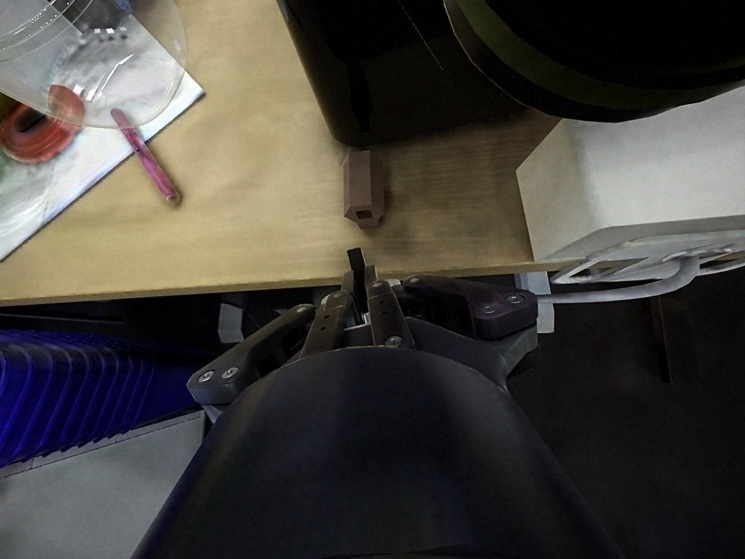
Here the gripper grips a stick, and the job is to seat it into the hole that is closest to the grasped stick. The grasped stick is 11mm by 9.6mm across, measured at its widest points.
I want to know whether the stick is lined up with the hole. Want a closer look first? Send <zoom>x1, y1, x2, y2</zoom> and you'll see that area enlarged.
<zoom>270, 170, 420, 320</zoom>
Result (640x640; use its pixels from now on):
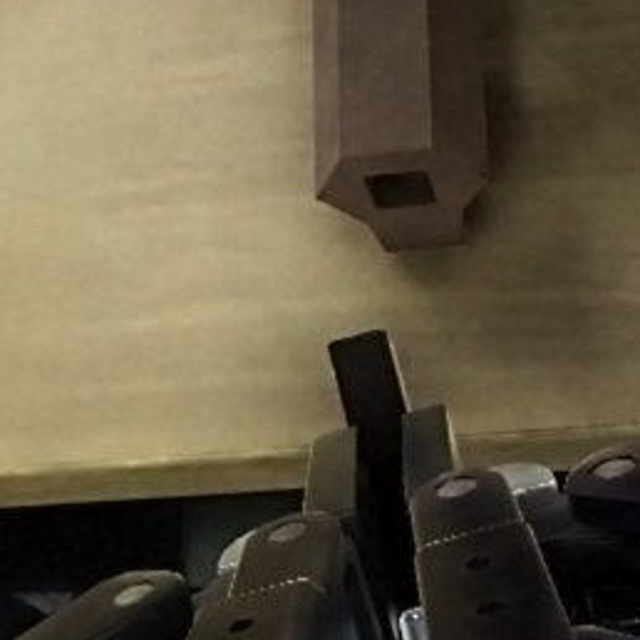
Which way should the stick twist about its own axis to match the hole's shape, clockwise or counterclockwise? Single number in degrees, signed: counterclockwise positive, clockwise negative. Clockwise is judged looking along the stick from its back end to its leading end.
3
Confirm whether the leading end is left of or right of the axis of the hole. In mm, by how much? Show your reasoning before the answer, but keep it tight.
Leading end at [359, 341], hole at [400, 190]
Gap along the axis ≈ 29.6 mm
Pushed straight in, it lands at [356, 173]
Its miss has a component of 44.0 px left
Scale that way ≈ 5.96 px/mm
Offset = 44.0 / 5.96 = 7.4 mm
=> Left, 7.4 mm
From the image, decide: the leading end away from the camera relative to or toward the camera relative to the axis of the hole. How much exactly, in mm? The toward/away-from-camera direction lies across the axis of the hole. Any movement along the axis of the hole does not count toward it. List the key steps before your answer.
Leading end at [359, 341], hole at [400, 190]
Gap along the axis ≈ 29.6 mm
Pushed straight in, it lands at [356, 173]
Its miss has a component of 17.3 px toward the camera
Scale that way ≈ 2.89 px/mm
Offset = 17.3 / 2.89 = 6.0 mm
=> Toward, 6.0 mm
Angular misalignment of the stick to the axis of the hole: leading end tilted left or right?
Left
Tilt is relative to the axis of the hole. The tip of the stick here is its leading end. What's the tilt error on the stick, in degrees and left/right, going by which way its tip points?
13° left
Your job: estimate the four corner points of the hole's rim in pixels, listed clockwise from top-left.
[361, 176], [426, 169], [437, 203], [377, 210]
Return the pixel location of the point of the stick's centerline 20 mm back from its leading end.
[390, 461]
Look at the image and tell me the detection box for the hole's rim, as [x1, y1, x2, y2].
[361, 169, 437, 210]
